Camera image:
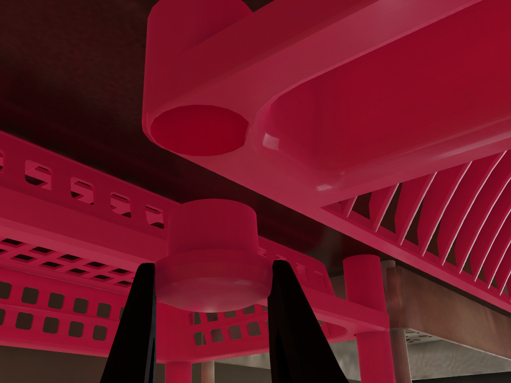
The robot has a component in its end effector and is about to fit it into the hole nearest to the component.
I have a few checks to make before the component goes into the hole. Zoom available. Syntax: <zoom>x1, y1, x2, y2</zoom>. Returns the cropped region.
<zoom>30, 30, 340, 340</zoom>
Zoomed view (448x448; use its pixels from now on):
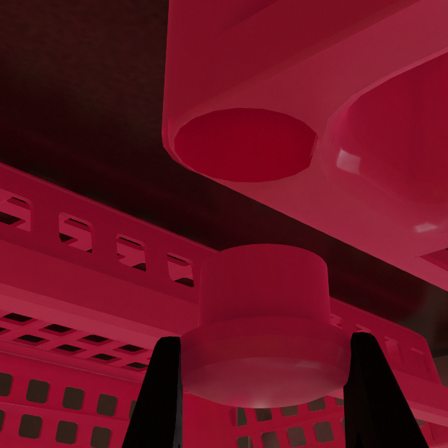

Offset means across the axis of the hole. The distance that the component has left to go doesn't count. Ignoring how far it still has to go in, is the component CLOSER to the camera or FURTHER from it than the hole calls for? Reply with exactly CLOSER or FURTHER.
FURTHER

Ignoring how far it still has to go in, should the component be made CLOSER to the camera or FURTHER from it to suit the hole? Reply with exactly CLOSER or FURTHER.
CLOSER

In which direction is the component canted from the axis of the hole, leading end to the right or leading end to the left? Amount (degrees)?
0 deg

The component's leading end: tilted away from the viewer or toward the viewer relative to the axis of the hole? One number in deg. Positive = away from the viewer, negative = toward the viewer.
2
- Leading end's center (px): [264, 271]
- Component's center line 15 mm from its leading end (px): [265, 353]
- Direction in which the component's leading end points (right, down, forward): [-0.04, -0.90, 0.44]
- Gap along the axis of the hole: 15.1 mm
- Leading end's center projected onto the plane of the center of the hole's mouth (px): [264, 193]
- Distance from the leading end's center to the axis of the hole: 16.8 mm
